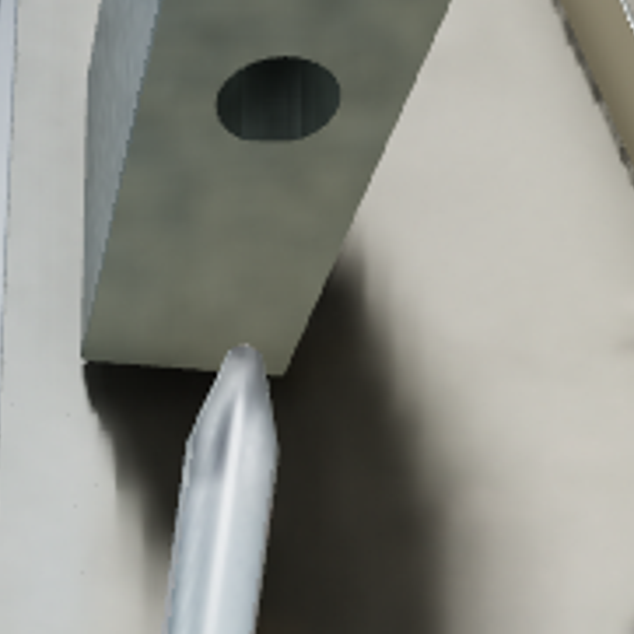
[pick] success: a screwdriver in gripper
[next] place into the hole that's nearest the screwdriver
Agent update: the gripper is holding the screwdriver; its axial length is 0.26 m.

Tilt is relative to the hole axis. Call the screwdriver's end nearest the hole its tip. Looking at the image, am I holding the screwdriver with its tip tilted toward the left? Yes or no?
No
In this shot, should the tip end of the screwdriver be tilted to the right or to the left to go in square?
It should be tilted to the left.
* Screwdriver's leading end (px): (246, 343)
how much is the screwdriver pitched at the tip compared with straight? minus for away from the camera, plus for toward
+6°
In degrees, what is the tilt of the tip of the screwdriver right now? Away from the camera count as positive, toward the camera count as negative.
-6°
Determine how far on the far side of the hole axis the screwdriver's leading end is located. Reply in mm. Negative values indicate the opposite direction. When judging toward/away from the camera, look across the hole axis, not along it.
0
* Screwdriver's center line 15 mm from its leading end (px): (223, 515)
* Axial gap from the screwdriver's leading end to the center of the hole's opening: 23 mm
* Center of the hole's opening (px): (277, 102)
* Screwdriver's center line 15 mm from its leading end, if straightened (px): (246, 508)
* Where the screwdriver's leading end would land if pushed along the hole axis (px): (247, 100)
